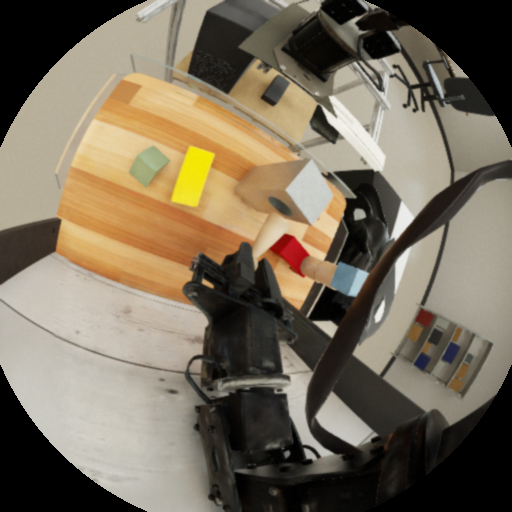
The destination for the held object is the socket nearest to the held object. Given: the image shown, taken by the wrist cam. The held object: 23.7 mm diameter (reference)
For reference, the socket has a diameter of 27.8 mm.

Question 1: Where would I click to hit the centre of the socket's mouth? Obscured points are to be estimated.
(280, 206)
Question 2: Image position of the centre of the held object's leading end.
(280, 219)
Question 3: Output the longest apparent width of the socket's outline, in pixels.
30 px
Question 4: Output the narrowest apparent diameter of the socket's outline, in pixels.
10 px
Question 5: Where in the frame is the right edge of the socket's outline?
(291, 216)
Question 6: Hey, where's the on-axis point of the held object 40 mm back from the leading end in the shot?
(253, 254)
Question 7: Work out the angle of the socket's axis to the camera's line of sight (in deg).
71°
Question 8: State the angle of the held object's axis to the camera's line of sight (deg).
74°
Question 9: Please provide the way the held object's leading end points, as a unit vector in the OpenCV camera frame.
[0.61, -0.79, 0.05]
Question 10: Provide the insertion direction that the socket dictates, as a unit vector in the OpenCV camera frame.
[0.61, -0.79, 0.06]
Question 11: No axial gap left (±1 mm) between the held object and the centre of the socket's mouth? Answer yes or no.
no
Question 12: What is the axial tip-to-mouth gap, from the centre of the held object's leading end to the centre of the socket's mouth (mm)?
9.5 mm
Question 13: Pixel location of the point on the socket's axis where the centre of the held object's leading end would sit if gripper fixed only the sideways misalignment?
(274, 214)
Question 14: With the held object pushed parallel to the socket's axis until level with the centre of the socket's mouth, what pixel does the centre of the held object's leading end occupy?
(286, 212)
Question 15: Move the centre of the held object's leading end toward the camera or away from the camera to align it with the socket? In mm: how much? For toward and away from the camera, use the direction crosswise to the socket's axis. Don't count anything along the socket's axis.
Can't tell exactly from this view: probably between 5.0 mm toward and 7.0 mm away. A closer look or another angle would help.
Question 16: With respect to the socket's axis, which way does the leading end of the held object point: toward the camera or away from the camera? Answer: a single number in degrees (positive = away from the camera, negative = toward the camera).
-1
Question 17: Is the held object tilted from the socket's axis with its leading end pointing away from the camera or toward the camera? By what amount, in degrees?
toward, 1°
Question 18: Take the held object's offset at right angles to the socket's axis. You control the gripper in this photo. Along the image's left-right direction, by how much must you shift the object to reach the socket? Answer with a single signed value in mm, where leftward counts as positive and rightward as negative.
+7.6 mm
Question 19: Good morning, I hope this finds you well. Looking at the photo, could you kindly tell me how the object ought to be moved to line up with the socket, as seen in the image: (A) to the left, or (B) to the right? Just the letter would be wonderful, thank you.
A
